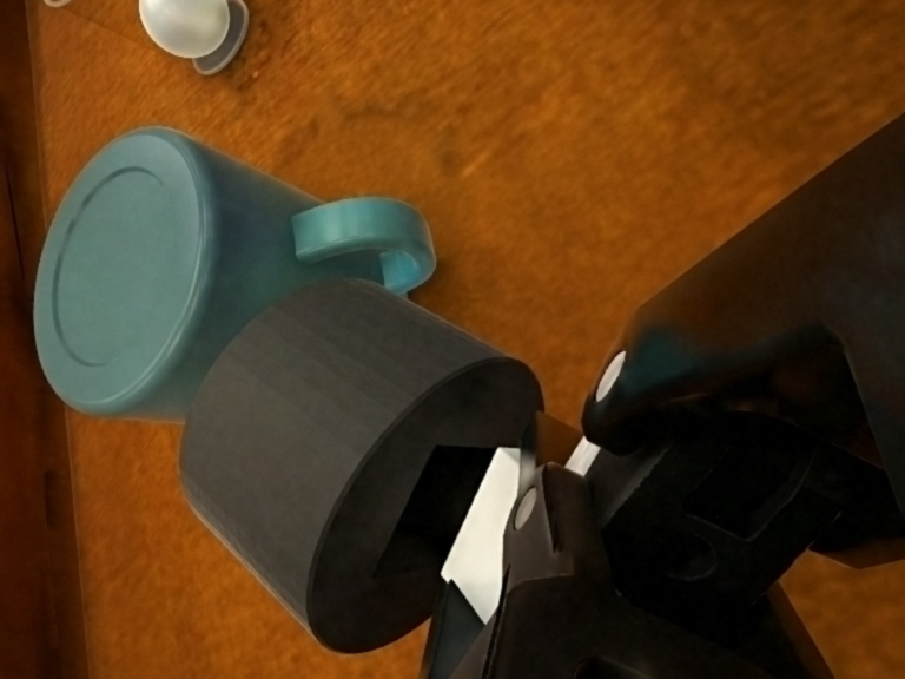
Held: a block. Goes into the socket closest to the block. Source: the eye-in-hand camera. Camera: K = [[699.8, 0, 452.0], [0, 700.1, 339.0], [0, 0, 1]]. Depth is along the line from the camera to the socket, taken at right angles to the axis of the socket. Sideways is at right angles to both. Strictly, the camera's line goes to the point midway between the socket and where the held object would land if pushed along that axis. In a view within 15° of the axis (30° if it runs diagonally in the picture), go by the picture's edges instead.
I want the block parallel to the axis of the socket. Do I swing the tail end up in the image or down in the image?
Up
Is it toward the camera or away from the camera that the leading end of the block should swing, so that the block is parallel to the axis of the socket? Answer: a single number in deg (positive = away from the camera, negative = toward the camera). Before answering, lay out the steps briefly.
If it were straight, the block would be seen about 69° from end-on
It's seen about 57° from end-on
Its tail end leans 69 - 57 = 12° toward the camera, so its leading end points away from the camera
Answer: -12
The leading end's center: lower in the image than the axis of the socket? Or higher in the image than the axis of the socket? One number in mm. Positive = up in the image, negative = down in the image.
7.3
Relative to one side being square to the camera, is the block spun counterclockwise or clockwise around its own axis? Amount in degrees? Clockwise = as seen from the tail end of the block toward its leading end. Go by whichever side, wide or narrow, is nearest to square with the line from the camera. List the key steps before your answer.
Across its leading end, its midline runs from (490, 569) to (548, 449)
Square to the camera, that would run from (470, 564) to (566, 458)
So it's rolled about 28° counterclockwise
Answer: 28° counterclockwise
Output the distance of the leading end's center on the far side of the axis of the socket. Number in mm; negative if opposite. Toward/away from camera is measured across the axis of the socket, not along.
1.3
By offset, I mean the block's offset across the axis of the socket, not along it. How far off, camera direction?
1.3 mm too far from the camera.
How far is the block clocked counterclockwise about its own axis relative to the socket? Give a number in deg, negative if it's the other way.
7
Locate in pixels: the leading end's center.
(518, 510)
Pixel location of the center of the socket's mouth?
(444, 509)
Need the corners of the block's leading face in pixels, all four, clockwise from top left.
(496, 445), (592, 452), (537, 565), (438, 574)
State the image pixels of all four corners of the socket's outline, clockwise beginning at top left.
(435, 444), (508, 449), (452, 563), (370, 579)
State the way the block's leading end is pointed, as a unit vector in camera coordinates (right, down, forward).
[-0.55, -0.41, 0.72]
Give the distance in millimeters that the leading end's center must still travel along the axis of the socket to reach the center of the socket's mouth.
11.0 mm
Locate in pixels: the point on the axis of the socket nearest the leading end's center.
(492, 545)
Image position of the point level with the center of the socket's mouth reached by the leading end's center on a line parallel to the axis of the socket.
(470, 477)
